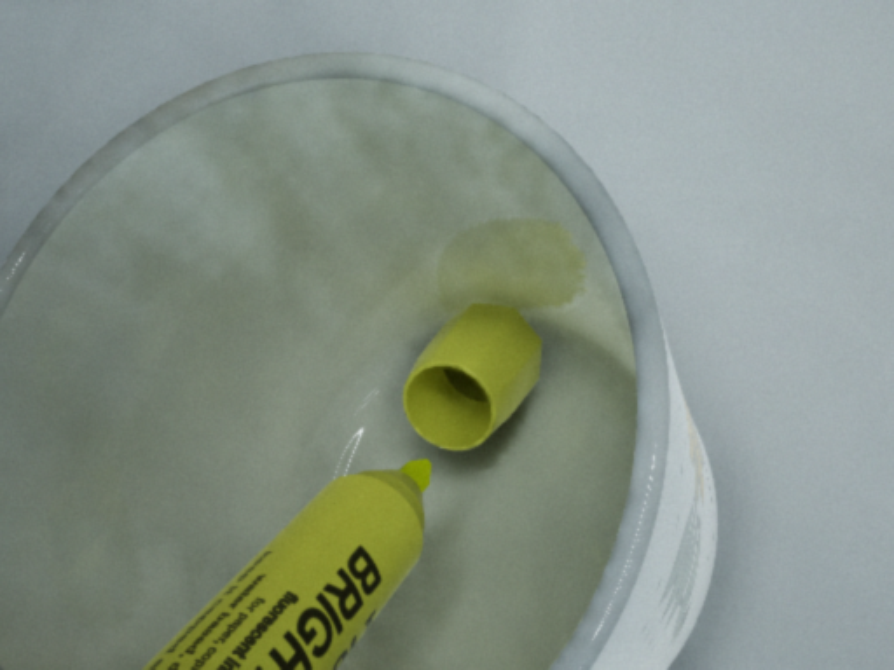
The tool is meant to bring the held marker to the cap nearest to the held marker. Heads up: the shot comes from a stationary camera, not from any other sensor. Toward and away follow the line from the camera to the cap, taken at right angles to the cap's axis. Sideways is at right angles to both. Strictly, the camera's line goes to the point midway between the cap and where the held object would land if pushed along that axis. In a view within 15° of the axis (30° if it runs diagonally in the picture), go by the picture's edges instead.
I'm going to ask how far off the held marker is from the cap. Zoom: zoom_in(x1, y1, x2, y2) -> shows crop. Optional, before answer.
zoom_in(320, 310, 600, 590)
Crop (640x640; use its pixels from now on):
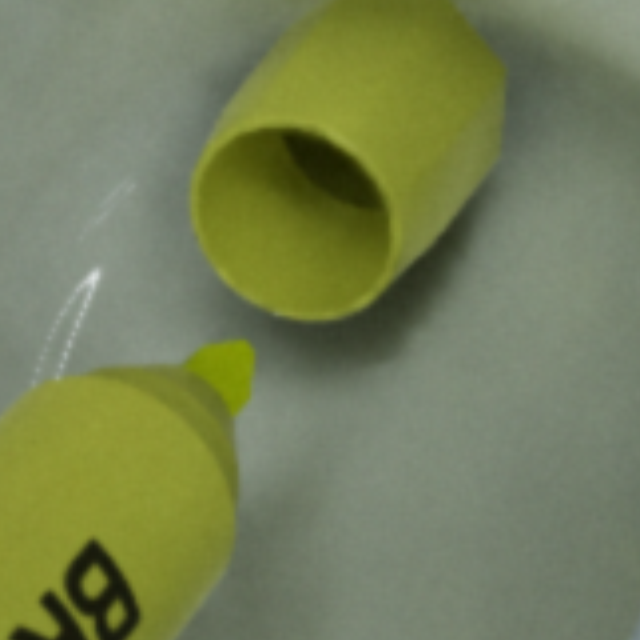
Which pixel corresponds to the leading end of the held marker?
(231, 359)
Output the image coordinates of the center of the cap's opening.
(293, 221)
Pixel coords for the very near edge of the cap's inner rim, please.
(346, 150)
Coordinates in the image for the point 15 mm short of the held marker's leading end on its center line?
(125, 482)
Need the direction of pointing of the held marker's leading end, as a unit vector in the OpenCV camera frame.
[0.40, -0.39, 0.83]
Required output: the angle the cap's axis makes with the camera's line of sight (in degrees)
33.8
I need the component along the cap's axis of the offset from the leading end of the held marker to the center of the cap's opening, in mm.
21.2
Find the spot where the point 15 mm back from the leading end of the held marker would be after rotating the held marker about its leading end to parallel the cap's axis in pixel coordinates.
(139, 483)
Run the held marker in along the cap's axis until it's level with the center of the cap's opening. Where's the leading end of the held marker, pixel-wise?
(340, 213)
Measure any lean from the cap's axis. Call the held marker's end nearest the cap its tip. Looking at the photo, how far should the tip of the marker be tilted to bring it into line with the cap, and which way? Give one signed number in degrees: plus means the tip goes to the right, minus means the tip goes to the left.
-2.6°
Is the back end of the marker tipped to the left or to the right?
left
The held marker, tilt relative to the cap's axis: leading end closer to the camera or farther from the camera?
Closer
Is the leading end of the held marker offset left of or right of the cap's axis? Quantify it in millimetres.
2.3 mm right
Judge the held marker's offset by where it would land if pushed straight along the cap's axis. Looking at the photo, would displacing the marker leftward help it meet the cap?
Yes
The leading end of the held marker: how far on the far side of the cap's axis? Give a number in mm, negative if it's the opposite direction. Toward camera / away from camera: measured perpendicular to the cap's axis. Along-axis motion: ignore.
-2.9
